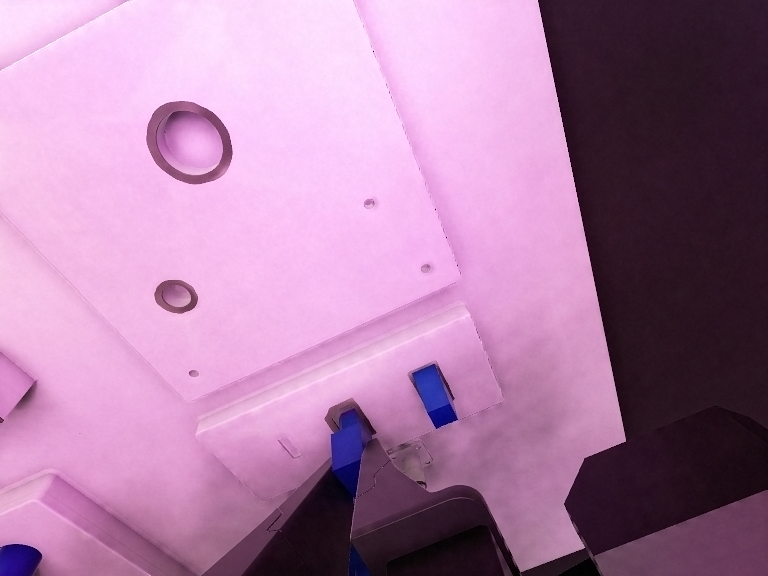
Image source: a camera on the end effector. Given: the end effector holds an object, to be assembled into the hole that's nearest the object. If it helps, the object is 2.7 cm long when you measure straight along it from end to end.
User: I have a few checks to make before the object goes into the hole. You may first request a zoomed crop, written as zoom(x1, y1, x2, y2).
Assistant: zoom(300, 390, 400, 490)
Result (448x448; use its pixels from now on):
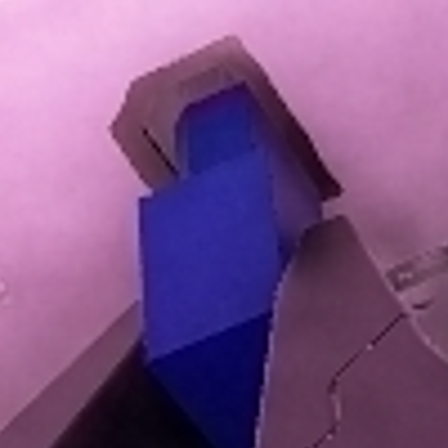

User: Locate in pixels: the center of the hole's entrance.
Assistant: (218, 147)

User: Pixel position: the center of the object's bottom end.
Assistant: (243, 154)

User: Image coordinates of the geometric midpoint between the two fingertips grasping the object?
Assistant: (276, 282)

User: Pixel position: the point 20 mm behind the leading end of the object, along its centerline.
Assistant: (264, 338)

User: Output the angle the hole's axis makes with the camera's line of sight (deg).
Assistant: 47 degrees

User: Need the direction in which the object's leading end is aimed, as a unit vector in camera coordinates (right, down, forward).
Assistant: [-0.14, -0.49, 0.86]

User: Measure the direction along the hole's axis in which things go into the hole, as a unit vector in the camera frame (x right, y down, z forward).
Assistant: [-0.14, -0.49, 0.86]

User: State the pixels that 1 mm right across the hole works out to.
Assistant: 11.0

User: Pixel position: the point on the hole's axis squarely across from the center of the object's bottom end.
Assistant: (219, 153)

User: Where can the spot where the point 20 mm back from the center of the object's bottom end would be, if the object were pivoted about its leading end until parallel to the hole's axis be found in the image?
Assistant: (263, 338)

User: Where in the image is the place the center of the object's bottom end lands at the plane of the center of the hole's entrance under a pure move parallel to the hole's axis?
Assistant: (242, 148)

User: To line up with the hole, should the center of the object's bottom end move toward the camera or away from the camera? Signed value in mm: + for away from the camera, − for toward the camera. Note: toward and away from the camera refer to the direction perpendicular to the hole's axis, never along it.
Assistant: -1

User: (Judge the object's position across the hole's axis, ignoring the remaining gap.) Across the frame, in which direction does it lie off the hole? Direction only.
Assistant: right

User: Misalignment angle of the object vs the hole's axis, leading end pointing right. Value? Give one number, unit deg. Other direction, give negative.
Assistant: 0

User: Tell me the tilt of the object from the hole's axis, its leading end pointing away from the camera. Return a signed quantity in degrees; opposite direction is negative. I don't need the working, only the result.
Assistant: 0
